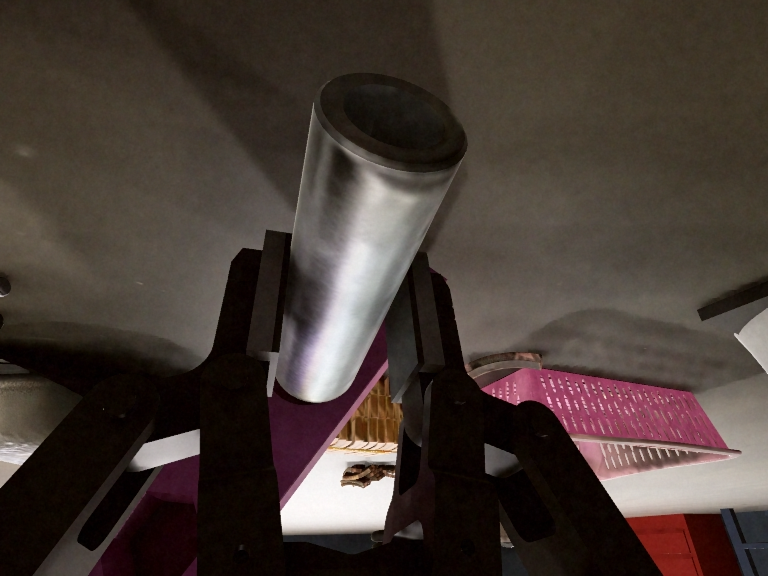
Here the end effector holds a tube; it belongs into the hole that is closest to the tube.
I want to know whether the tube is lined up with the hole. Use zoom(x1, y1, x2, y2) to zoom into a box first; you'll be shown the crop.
zoom(90, 70, 540, 520)
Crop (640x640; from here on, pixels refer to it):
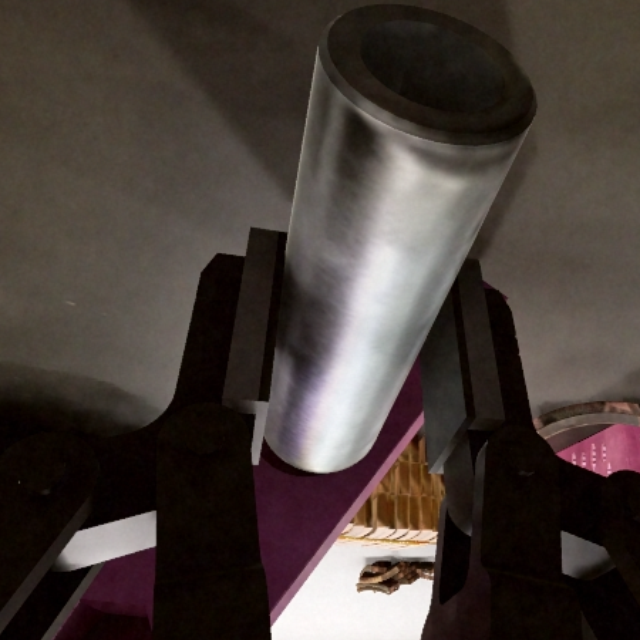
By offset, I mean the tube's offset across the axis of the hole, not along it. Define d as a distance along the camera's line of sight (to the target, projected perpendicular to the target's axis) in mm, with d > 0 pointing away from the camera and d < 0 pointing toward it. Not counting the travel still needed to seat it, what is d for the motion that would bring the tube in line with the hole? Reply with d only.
6
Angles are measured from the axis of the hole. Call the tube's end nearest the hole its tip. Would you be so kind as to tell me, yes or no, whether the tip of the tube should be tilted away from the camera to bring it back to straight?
Yes
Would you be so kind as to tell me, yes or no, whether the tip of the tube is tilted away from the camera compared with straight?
No
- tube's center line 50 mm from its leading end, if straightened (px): (340, 322)
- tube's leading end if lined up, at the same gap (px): (312, 392)
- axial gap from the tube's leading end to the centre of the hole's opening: 19 mm
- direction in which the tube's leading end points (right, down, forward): [-0.26, 0.59, 0.76]
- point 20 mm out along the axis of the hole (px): (312, 392)
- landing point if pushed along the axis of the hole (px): (315, 442)
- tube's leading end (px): (320, 417)
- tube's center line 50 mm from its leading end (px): (358, 299)
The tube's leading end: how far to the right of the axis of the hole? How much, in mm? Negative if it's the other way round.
3
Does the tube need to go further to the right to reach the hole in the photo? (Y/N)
N
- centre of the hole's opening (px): (307, 419)
